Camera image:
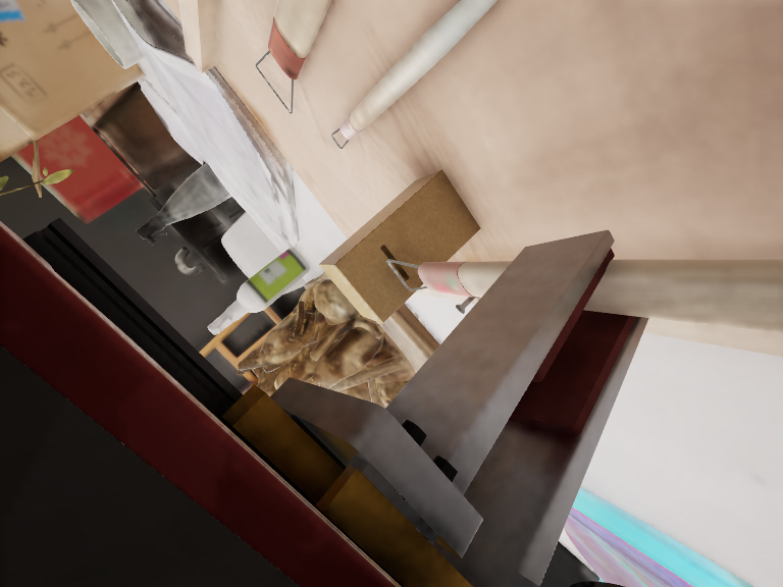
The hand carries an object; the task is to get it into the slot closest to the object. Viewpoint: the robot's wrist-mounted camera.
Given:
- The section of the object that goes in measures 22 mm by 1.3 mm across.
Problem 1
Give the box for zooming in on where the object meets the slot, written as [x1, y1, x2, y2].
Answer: [370, 210, 500, 340]
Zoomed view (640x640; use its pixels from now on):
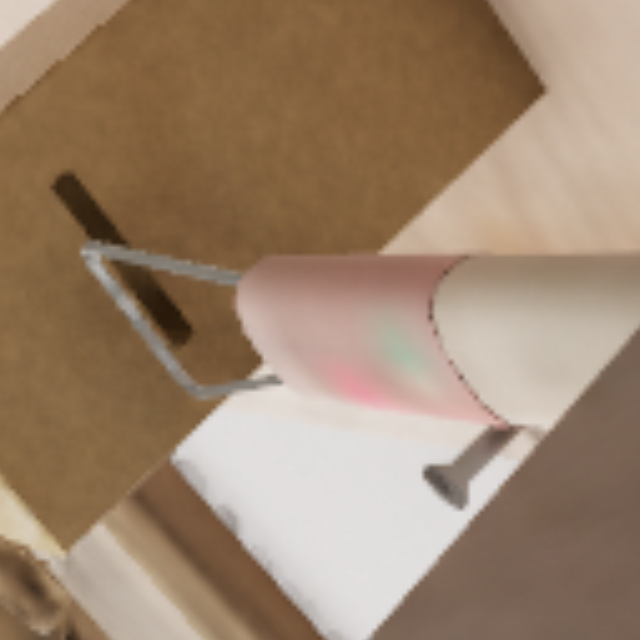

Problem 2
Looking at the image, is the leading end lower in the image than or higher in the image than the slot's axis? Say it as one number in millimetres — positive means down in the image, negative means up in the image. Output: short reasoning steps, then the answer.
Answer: Leading end at x=135, y=321, slot at x=124, y=260
Gap along the axis ≈ 1.9 mm
Pushed straight in, it lands at x=128, y=320
Its miss has a component of 59.4 px down in the image
Scale that way ≈ 9.16 px/mm
Offset = 59.4 / 9.16 = 6.5 mm
Answer: 6.5

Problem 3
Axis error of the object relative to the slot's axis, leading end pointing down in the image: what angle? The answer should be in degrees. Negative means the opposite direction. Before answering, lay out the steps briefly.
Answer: Leading end at x=135, y=321
50 mm back along its center line: x=383, y=335
If it were straight, that would be at x=378, y=339
The difference has a component of 4.7 px up in the image
At about 11.69 px/mm, that's 4.7 / 11.69 = 0.4 mm
Its back end leans asin(0.4 / 50) = 0° that way
Answer: 0
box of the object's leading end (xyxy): [75, 244, 193, 395]
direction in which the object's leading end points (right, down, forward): [-0.41, -0.07, 0.91]
